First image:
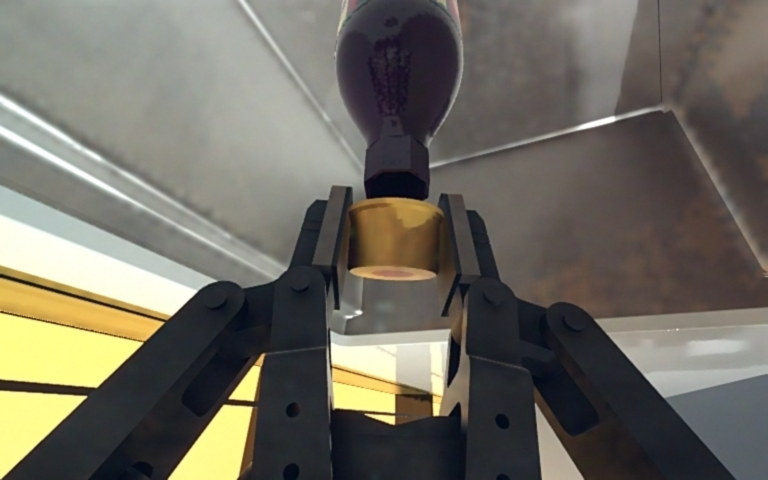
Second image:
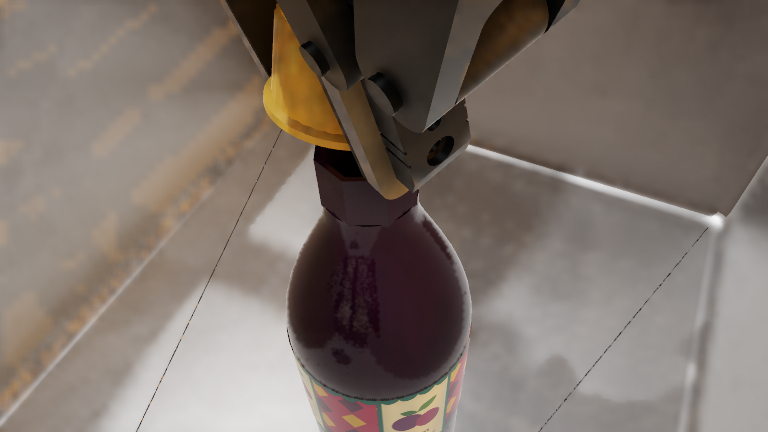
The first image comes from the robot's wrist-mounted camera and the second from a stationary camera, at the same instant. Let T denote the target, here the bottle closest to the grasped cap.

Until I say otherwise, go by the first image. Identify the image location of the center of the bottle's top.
(396, 190)

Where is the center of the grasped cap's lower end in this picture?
(395, 216)

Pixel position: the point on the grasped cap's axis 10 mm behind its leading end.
(394, 244)

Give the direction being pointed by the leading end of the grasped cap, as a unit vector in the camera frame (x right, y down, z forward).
[0.05, -0.97, 0.25]

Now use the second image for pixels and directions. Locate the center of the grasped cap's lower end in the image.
(342, 104)

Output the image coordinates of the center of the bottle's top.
(365, 144)

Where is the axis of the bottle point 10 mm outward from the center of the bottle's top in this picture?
(363, 111)

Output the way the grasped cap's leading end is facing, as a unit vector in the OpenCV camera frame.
[-0.16, 0.74, 0.66]

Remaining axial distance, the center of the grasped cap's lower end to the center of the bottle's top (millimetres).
16 mm

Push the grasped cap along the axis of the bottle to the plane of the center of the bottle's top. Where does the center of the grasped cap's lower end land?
(348, 157)

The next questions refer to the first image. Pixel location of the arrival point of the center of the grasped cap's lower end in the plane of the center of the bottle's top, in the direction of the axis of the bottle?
(395, 180)

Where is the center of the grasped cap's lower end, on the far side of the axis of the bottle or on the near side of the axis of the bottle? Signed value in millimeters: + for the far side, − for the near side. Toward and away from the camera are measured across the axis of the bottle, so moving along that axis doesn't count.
-6

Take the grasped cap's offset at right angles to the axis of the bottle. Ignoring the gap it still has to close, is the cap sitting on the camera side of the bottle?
Yes

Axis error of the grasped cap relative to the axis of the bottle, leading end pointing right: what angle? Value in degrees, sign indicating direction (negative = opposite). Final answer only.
1

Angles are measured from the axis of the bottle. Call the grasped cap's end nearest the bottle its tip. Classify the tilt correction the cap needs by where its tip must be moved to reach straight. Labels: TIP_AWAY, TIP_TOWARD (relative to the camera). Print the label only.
TIP_AWAY

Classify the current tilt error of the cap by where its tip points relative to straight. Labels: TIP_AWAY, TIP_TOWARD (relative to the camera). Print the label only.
TIP_TOWARD

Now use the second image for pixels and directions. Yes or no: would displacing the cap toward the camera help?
No

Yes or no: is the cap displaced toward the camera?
Yes
